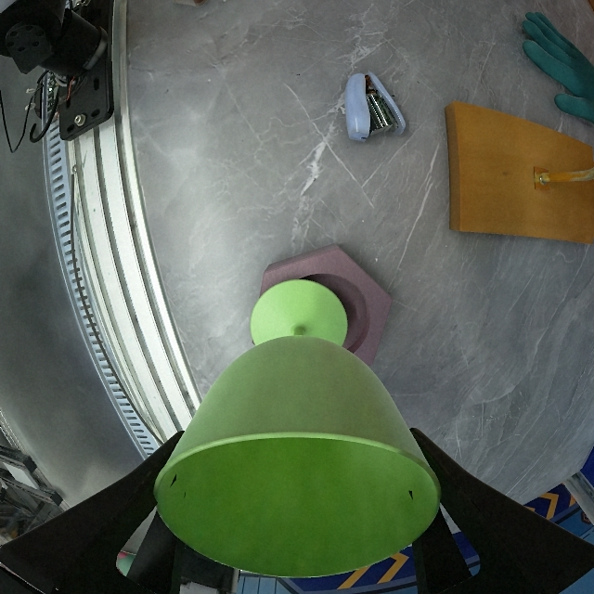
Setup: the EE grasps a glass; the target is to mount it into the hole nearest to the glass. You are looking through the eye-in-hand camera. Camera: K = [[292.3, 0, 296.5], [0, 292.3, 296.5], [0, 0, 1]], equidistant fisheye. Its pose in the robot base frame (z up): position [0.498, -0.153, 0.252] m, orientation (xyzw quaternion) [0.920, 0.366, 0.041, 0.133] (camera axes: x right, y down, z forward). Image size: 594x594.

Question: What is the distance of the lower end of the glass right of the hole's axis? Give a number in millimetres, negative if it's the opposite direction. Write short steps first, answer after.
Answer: Leading end at [298, 327], hole at [321, 322]
Gap along the axis ≈ 7.5 mm
Pushed straight in, it lands at [298, 323]
Its miss has a component of 23.0 px left
Scale that way ≈ 1.26 px/mm
Offset = 23.0 / 1.26 = 18.3 mm
Answer: -18.3
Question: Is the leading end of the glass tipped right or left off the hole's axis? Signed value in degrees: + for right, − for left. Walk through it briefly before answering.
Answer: Leading end at [298, 327]
50 mm back along its center line: [298, 356]
If it were straight, that would be at [297, 357]
The difference has a component of 0.9 px right
At about 1.64 px/mm, that's 0.9 / 1.64 = 0.5 mm
Its back end leans asin(0.5 / 50) = 1° that way, so its leading end points left
Answer: -1
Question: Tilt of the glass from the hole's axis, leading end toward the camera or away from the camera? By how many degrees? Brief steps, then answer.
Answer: Leading end at [298, 327]
50 mm back along its center line: [298, 356]
If it were straight, that would be at [297, 357]
The difference has a component of 0.7 px toward the camera
At about 1.44 px/mm, that's 0.7 / 1.44 = 0.5 mm
Its back end leans asin(0.5 / 50) = 1° that way, so its leading end points away from the camera
Answer: 1° away
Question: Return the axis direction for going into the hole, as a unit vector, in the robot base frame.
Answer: [0.00, 0.00, -1.00]
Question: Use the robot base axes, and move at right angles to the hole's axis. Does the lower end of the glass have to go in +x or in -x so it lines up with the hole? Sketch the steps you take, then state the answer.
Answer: Move right ≈ 18.2 mm, along [0.68, 0.74, 0.00]
Move away from the camera ≈ 0.0 mm, along [0.74, -0.68, 0.00]
x: 18.2 × 0.68 + 0.0 × 0.74 = 12.4 mm
Answer: +x
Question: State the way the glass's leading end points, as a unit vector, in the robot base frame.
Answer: [0.00, -0.02, -1.00]
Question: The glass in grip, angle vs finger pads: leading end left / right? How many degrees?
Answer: 0°
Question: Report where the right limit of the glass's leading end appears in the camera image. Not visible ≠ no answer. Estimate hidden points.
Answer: [347, 323]
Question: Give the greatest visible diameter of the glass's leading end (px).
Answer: 97
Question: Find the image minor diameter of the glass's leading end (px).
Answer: 90
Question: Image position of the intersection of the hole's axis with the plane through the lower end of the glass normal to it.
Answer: [322, 325]
